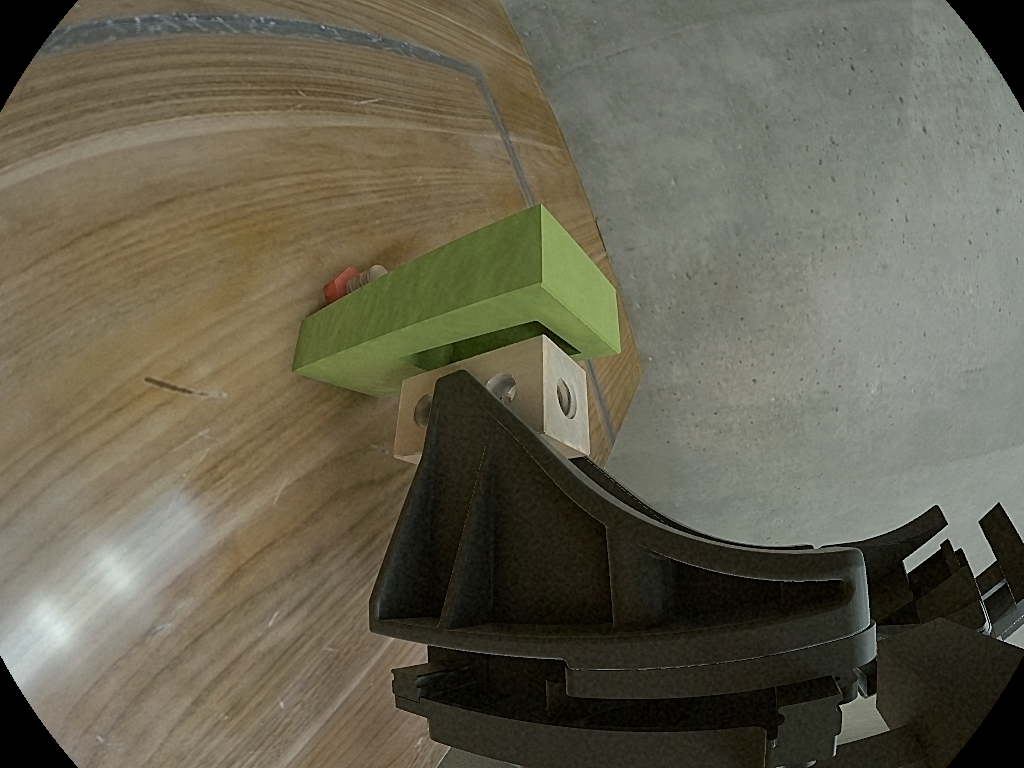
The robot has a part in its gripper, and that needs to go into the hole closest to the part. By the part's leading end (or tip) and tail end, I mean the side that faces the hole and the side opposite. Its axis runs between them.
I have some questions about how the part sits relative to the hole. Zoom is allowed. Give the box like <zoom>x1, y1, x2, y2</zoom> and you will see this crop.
<zoom>290, 130, 640, 480</zoom>
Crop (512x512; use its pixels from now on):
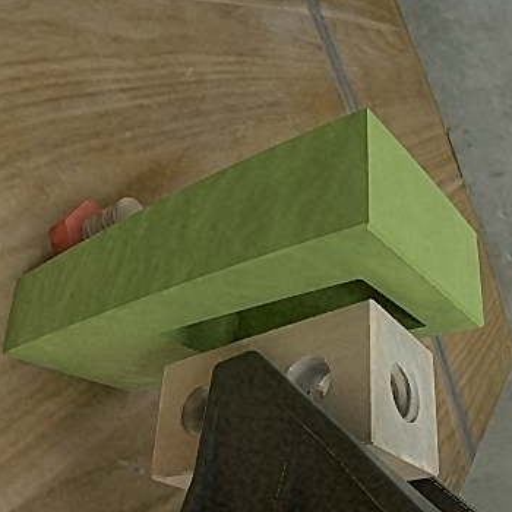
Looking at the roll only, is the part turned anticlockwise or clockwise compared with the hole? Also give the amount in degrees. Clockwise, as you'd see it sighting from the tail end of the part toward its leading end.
0°
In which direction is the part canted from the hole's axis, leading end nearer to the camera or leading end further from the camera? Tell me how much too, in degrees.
8° further
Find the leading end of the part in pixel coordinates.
[292, 358]
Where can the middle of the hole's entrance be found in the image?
[283, 330]
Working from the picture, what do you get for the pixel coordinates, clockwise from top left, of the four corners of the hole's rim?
[153, 334], [360, 278], [427, 326], [233, 364]
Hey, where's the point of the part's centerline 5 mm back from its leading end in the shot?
[291, 377]
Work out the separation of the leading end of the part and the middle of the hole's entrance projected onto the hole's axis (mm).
7
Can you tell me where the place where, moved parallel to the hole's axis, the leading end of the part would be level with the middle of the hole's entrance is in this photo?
[293, 330]
